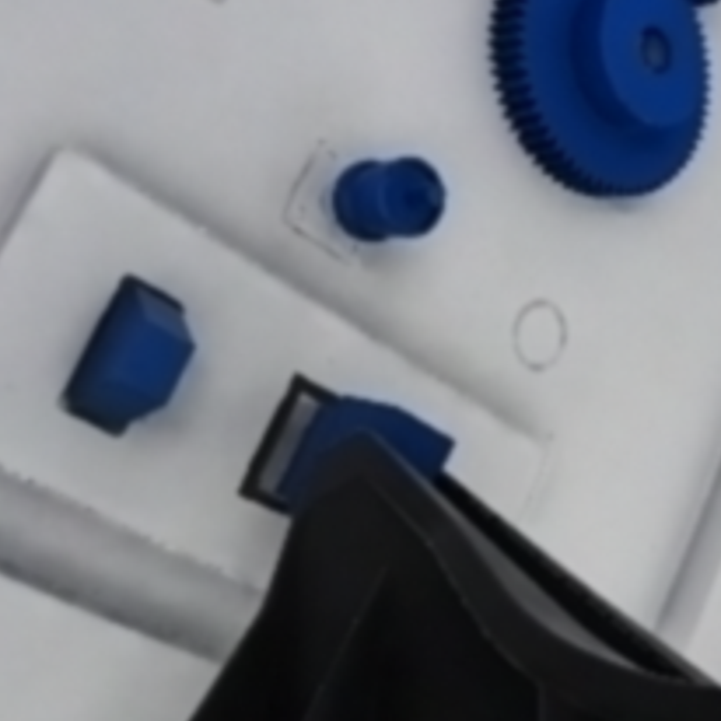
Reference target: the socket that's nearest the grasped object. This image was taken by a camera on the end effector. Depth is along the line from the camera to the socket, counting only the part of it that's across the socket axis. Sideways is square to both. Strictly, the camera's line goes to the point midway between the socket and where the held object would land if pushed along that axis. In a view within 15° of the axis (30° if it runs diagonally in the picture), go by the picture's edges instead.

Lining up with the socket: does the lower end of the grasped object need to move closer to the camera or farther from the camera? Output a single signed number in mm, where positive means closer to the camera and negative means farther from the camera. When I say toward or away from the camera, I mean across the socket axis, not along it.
-2
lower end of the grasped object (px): [314, 459]
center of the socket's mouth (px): [300, 450]
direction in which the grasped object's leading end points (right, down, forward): [-0.50, -0.03, 0.87]
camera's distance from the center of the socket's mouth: 17.9 cm
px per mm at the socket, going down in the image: 5.6
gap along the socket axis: 9 mm
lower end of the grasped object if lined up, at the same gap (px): [326, 458]
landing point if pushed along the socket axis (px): [289, 451]
